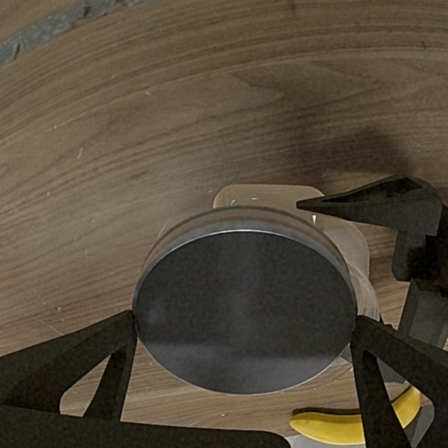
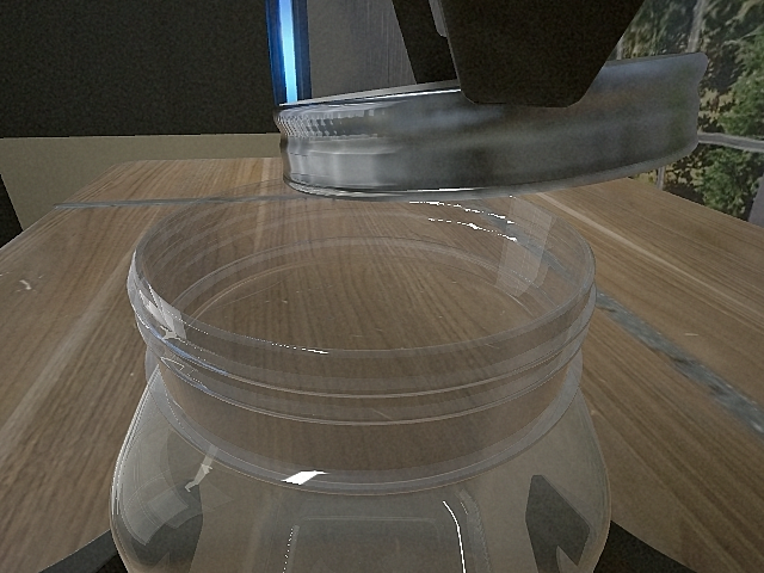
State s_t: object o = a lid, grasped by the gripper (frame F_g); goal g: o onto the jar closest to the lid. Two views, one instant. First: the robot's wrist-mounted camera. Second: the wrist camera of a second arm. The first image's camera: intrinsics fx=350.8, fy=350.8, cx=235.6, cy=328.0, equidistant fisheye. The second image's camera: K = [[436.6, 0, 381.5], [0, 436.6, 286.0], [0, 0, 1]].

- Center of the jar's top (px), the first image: [300, 335]
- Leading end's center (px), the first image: [244, 303]
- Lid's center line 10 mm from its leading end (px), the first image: [244, 320]
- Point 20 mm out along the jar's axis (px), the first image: [309, 364]
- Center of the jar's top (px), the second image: [367, 224]
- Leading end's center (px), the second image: [470, 152]
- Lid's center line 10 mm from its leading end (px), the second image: [468, 105]
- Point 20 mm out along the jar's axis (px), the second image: [367, 109]
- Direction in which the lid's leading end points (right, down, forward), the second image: [0.12, 0.90, 0.42]
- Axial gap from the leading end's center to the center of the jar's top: 8.0 mm
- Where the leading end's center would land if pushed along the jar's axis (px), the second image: [466, 186]
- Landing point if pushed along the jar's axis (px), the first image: [243, 293]
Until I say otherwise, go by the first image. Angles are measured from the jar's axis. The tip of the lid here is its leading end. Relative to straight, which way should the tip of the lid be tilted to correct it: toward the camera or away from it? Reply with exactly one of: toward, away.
away
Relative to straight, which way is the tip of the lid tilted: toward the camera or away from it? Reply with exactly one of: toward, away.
toward
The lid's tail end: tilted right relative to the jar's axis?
No
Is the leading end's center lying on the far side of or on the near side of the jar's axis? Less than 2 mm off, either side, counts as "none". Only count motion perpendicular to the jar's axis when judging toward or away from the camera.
Near side
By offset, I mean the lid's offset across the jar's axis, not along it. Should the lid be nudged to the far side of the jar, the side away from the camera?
Yes
